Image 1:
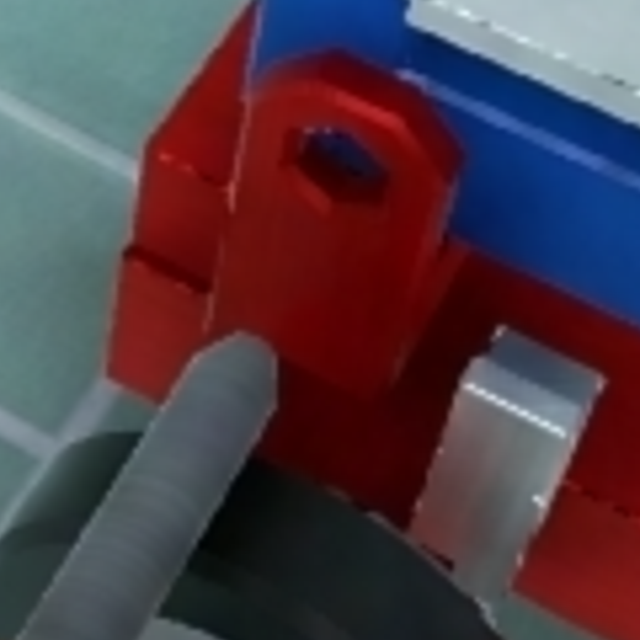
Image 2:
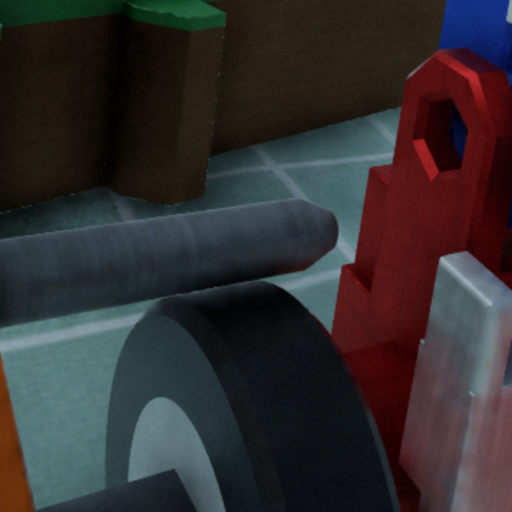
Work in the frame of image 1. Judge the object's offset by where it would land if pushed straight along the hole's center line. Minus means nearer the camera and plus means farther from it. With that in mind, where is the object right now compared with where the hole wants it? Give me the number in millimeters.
+10.0 mm
